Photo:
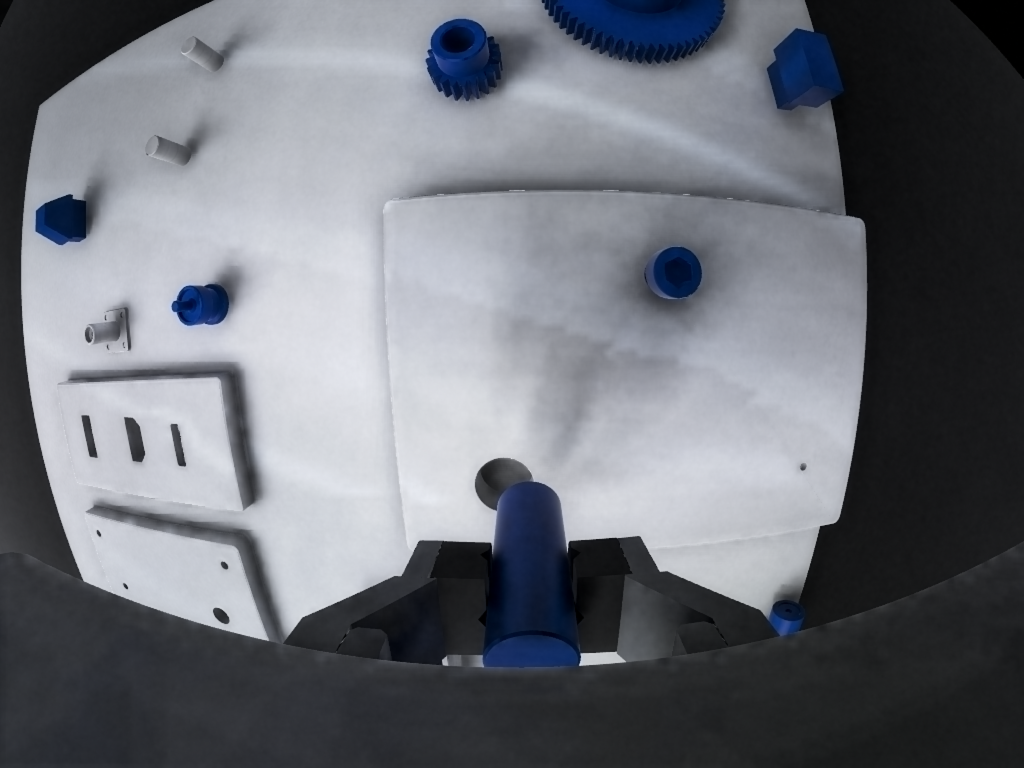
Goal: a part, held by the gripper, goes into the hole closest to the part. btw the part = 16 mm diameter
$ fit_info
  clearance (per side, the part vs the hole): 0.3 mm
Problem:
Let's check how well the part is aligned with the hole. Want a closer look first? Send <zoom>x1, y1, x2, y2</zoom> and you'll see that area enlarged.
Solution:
<zoom>360, 390, 690, 720</zoom>
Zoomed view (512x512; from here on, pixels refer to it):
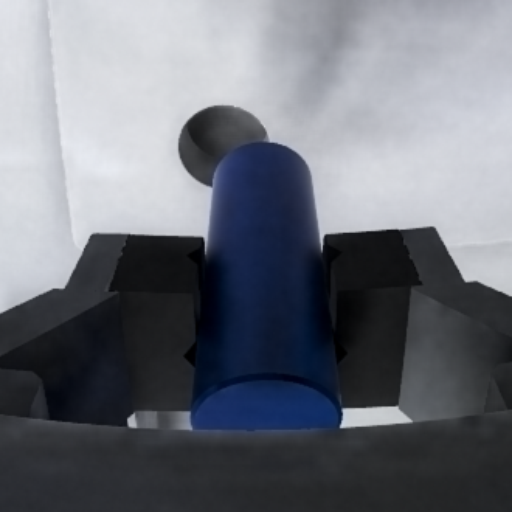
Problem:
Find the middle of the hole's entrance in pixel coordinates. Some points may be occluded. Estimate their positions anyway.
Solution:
[224, 148]
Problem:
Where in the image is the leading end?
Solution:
[262, 183]
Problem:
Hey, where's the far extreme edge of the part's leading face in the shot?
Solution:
[259, 222]
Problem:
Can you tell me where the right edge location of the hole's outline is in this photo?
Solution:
[270, 150]
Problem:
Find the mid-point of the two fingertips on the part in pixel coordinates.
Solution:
[264, 275]
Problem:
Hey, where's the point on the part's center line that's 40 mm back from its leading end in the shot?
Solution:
[265, 364]
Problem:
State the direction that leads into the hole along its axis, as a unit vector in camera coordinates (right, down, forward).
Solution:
[0.03, -0.18, 0.98]
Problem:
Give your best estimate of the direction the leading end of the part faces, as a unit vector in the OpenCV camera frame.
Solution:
[0.02, -0.29, 0.96]
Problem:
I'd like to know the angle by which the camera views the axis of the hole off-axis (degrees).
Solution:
24°
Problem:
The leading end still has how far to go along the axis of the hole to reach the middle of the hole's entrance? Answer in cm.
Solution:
1.6 cm
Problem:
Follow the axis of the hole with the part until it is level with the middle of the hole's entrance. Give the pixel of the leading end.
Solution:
[262, 144]
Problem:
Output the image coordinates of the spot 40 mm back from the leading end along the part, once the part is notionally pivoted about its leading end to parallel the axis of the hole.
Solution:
[263, 337]
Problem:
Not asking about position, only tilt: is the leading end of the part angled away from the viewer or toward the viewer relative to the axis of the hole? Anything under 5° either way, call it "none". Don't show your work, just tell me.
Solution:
Toward
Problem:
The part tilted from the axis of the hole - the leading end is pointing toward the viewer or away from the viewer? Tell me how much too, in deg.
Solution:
Toward, 6°
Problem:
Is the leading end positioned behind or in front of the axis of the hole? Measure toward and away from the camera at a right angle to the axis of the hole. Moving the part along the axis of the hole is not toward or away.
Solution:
In front
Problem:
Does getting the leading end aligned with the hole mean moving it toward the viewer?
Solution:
No
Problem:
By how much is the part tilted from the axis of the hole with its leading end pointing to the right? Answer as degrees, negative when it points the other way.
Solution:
-1
